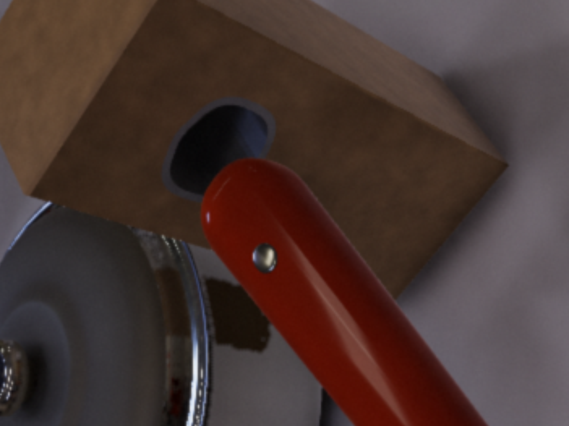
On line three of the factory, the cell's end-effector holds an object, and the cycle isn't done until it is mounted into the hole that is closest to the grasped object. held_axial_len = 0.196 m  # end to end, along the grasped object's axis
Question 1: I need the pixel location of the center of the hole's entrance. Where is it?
(219, 151)
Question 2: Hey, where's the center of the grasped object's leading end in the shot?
(225, 174)
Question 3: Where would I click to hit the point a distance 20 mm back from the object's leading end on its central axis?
(298, 266)
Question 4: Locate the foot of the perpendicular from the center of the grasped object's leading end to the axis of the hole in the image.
(251, 204)
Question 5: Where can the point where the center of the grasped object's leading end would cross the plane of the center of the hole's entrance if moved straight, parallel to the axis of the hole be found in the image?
(193, 120)
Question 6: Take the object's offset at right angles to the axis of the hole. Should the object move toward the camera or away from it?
away
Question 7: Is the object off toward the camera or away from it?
toward
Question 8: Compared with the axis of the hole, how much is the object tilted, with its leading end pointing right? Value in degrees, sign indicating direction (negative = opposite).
-6.6
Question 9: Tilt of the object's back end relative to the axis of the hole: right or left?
right
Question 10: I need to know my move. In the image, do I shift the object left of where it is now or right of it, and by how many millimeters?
Right of it, 1.0 mm
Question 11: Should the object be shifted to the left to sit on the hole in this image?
No
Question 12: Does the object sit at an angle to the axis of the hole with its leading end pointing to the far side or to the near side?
near side
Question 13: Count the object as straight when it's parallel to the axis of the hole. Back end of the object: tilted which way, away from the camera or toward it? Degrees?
Away from the camera, 16.0°
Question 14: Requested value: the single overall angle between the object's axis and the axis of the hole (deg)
17.3
